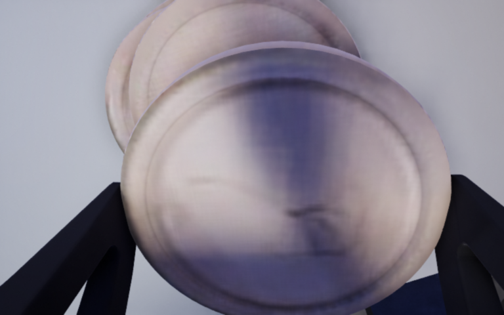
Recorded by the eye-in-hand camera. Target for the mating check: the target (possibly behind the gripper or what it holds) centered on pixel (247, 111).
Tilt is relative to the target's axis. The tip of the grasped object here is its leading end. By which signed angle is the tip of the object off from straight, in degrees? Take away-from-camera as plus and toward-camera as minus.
+4°
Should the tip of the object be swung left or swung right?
It should be swung left.
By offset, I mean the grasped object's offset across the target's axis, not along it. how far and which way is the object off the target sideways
8.2 mm right
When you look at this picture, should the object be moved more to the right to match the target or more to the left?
left
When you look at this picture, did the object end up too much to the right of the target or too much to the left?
right
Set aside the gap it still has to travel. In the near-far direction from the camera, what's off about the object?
It's too far from the camera.
